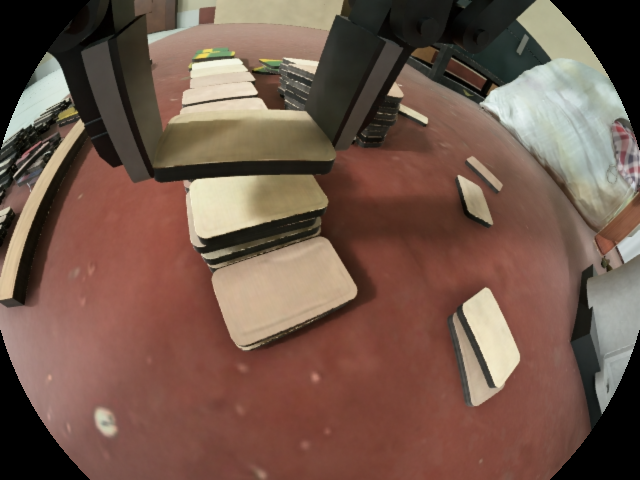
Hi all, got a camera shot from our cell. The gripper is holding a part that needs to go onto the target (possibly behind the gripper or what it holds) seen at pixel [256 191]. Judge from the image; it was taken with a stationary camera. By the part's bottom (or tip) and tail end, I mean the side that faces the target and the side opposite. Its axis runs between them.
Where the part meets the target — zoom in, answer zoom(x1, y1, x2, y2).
zoom(130, 30, 440, 340)
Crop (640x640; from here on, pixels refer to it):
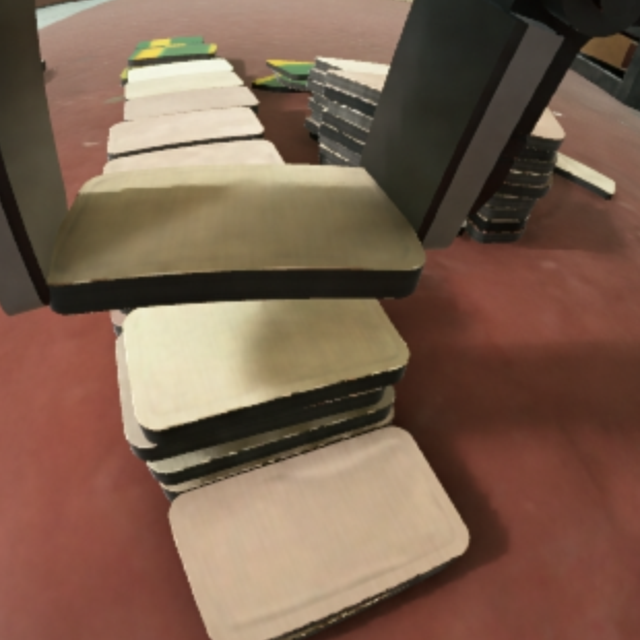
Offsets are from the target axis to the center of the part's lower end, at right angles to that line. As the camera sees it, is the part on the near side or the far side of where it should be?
the near side
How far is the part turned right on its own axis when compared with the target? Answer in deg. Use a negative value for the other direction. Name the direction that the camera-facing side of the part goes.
-13
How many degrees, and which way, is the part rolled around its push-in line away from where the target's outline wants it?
13° clockwise.
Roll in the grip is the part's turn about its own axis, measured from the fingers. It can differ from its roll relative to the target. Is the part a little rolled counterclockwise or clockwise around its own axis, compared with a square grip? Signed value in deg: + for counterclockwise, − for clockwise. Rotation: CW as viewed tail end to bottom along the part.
-10
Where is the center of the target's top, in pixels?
(261, 333)
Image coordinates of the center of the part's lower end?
(232, 236)
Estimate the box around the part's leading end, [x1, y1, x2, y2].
[41, 194, 424, 320]
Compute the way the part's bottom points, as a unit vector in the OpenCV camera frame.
[-0.22, 0.56, 0.80]
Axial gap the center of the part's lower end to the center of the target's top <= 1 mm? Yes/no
No
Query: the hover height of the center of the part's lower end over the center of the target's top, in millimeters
22 mm
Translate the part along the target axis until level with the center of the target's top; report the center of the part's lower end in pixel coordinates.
(236, 344)
